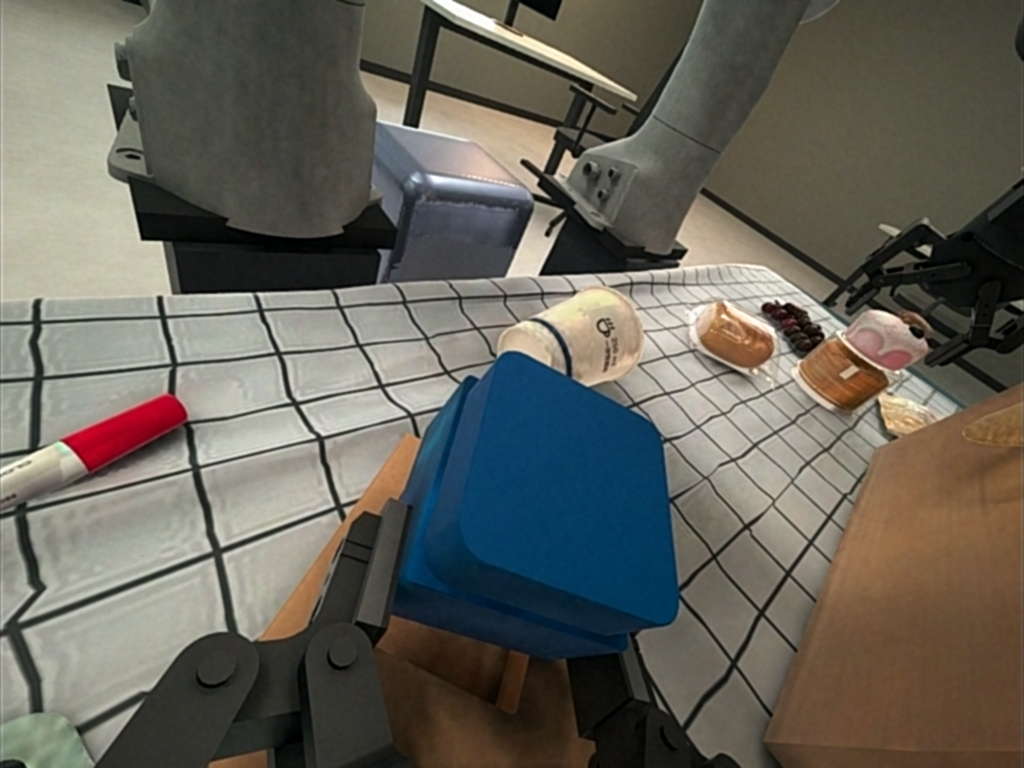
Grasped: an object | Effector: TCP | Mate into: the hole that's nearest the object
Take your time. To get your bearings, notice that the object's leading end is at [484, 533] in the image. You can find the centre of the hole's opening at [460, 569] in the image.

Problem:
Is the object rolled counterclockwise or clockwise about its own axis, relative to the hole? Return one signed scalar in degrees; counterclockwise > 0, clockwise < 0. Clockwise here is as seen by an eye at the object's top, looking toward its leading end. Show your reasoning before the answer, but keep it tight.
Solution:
Across its leading end, its midline runs from [399, 501] to [559, 561]
Matched to the hole, that would run from [407, 485] to [556, 579]
So it's rolled about 12° counterclockwise
Answer: +12

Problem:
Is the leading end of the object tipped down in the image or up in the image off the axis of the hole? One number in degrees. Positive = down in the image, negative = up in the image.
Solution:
-9

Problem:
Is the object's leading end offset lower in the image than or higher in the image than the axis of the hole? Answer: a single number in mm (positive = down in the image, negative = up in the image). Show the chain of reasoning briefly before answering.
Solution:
Leading end at [484, 533], hole at [460, 569]
Gap along the axis ≈ 15.7 mm
Pushed straight in, it lands at [470, 552]
Its miss has a component of 18.5 px up in the image
Scale that way ≈ 2.71 px/mm
Offset = 18.5 / 2.71 = 6.8 mm
Answer: -6.8

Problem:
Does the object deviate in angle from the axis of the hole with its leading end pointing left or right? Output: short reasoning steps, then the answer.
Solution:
Leading end at [484, 533]
50 mm back along its center line: [567, 481]
If it were straight, that would be at [543, 450]
The difference has a component of 24.1 px right
At about 3.44 px/mm, that's 24.1 / 3.44 = 7.0 mm
Its top leans asin(7.0 / 50) = 8° that way, so its leading end points left
Answer: left

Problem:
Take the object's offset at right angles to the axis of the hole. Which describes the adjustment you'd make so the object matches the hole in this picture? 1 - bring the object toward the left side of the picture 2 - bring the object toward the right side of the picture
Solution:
1

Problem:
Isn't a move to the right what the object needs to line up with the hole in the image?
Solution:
No
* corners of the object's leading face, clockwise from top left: [427, 424], [564, 485], [551, 662], [362, 606]
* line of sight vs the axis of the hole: 27°
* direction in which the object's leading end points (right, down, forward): [-0.49, 0.52, 0.70]
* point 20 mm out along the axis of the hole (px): [477, 545]
